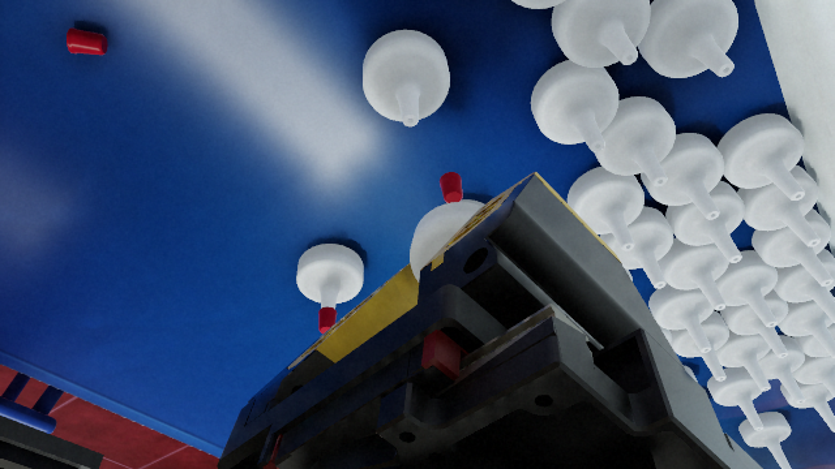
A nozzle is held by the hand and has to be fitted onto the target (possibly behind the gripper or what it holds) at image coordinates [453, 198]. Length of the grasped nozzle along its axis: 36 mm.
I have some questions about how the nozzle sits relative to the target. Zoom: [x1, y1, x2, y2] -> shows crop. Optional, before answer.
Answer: [410, 150, 570, 310]
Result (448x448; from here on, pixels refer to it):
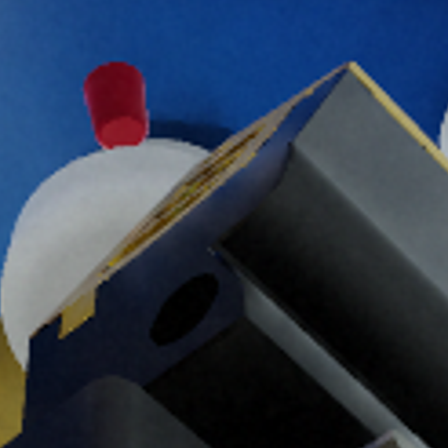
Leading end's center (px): [147, 265]
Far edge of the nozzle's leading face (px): [162, 375]
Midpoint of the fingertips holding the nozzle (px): [143, 273]
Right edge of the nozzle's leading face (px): [285, 253]
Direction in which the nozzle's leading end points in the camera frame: [0.14, -0.53, 0.84]
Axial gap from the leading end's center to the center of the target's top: 26.7 mm
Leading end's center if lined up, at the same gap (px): [147, 276]
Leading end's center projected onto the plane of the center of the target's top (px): [121, 123]
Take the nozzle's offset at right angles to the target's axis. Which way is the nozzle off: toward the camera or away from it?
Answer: Toward the camera, 1.8 mm.
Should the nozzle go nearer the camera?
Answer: No
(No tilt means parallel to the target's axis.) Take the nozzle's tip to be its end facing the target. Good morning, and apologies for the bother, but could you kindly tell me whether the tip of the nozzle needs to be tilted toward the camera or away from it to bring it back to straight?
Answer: Toward
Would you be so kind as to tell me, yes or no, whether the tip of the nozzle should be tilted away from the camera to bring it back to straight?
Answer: No
